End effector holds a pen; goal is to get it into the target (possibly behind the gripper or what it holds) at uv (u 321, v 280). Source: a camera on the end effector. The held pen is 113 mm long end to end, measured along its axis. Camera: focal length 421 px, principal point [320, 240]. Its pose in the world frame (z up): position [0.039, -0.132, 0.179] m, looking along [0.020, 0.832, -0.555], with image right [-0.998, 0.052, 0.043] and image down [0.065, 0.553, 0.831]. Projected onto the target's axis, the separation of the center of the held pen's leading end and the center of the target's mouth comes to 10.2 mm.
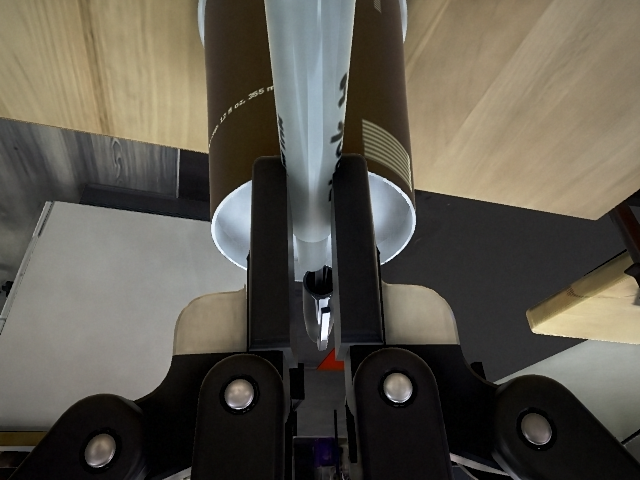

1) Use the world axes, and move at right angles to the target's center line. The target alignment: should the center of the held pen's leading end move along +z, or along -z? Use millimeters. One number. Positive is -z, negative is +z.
-3
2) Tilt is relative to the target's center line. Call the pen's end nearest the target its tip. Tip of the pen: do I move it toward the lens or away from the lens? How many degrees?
Toward the lens, 10.5°
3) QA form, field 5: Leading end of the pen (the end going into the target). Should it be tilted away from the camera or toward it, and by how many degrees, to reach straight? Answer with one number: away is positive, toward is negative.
-10.5°
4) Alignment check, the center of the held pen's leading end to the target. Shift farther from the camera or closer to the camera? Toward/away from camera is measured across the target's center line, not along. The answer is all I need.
Closer
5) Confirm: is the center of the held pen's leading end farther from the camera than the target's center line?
Yes
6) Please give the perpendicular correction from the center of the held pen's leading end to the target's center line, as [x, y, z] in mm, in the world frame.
[-3.1, 0.3, 2.6]
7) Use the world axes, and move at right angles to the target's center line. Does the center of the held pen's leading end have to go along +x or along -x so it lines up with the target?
-x
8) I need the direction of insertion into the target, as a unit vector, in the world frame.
[0.08, 1.00, 0.00]
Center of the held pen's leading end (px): [312, 258]
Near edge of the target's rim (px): [321, 294]
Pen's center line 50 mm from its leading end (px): [311, 170]
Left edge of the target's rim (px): [305, 279]
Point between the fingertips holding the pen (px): [311, 184]
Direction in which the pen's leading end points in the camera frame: [-0.01, 0.39, 0.92]
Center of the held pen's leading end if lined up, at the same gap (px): [322, 264]
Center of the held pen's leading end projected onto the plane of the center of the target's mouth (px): [311, 274]
